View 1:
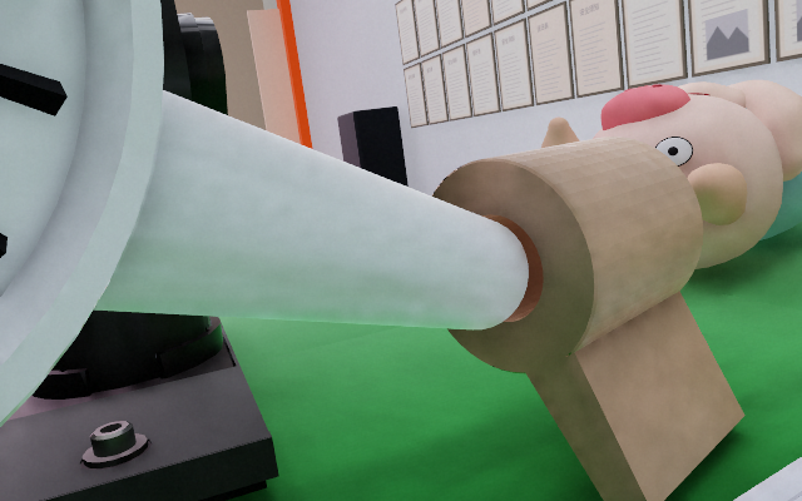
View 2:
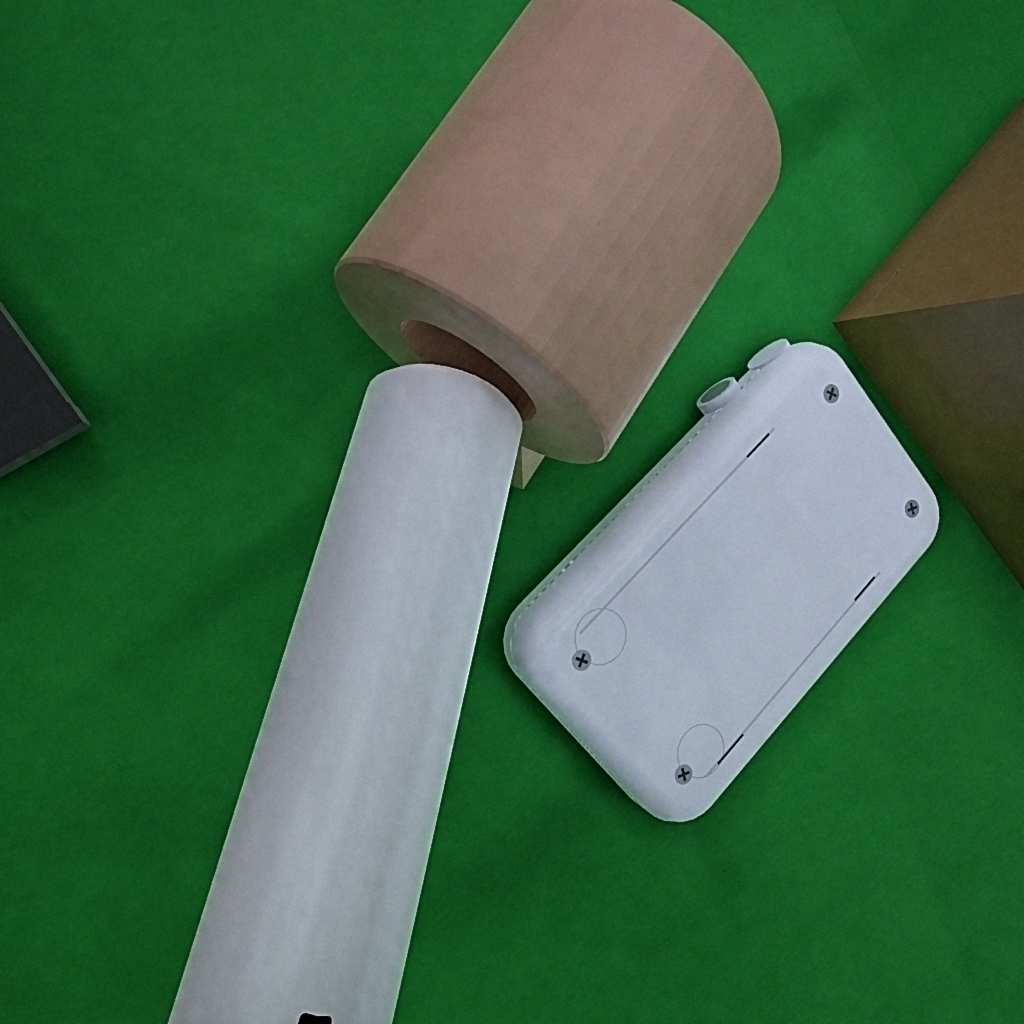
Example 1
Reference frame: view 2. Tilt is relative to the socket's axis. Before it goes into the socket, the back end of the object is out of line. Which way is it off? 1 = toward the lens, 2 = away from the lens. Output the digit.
1
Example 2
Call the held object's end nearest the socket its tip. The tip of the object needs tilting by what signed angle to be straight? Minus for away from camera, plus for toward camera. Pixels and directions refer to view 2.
+18°
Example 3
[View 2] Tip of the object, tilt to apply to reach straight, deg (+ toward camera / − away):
18°
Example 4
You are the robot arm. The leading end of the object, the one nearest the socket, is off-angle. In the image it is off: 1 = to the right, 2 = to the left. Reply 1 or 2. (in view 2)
2
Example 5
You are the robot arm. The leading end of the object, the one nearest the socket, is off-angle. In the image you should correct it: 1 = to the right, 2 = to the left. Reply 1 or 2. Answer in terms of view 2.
1
